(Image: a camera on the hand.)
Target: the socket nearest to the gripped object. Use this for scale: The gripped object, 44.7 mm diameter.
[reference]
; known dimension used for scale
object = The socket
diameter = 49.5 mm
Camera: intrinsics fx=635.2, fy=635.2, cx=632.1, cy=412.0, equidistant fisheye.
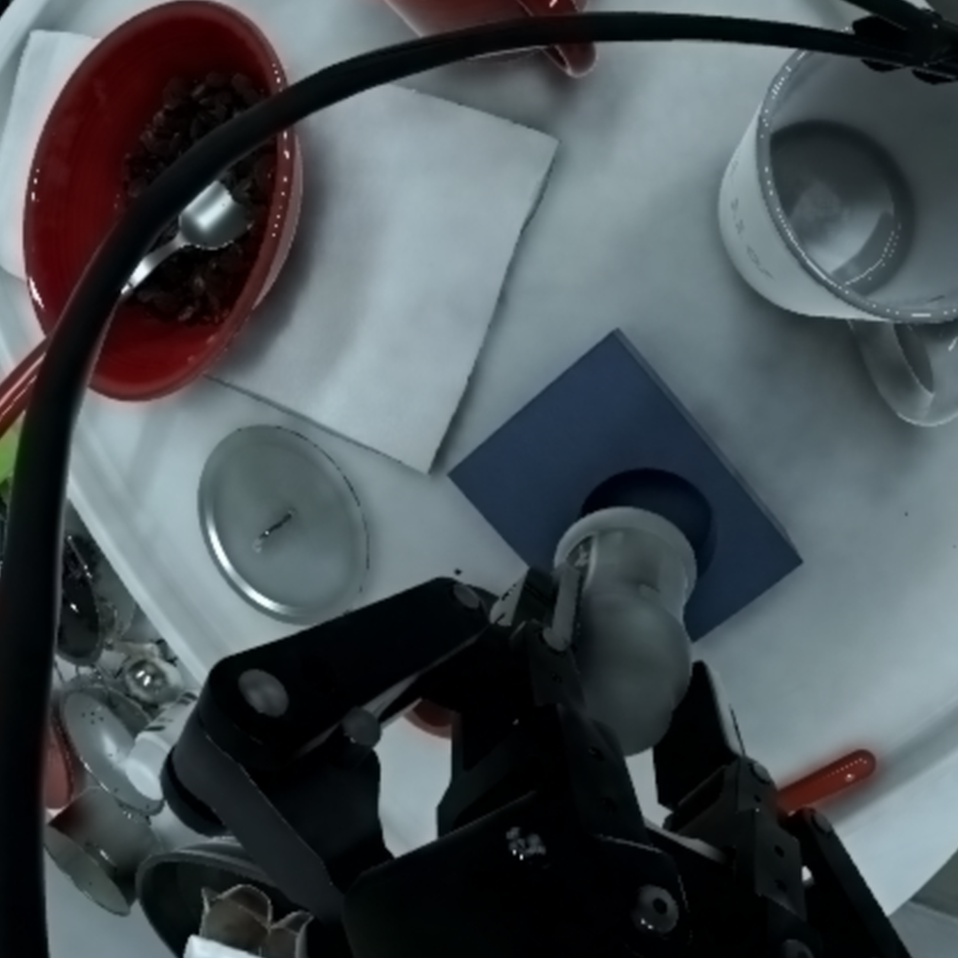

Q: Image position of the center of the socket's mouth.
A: (646, 537)
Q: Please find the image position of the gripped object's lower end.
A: (625, 569)
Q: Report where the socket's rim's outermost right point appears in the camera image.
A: (717, 542)
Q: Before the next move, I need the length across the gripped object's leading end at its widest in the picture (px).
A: 141 px
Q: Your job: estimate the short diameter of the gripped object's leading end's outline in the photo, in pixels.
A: 120 px
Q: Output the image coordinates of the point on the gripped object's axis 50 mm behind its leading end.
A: (614, 668)
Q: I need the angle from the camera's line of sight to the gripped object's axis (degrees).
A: 30 deg
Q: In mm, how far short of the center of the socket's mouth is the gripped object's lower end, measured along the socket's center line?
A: 21.5 mm
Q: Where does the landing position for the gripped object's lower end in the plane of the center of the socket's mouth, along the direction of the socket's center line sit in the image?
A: (627, 545)
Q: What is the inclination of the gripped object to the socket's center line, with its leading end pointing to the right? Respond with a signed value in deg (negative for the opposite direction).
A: 0
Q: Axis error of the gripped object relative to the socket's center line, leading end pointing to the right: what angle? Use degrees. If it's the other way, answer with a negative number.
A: 0
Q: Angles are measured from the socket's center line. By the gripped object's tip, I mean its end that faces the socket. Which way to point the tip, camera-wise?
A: Away from the camera.
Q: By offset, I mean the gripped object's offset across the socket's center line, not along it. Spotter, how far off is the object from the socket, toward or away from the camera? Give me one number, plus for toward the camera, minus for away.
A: -3.4 mm
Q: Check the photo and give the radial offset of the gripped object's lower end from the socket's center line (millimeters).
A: 7.0 mm
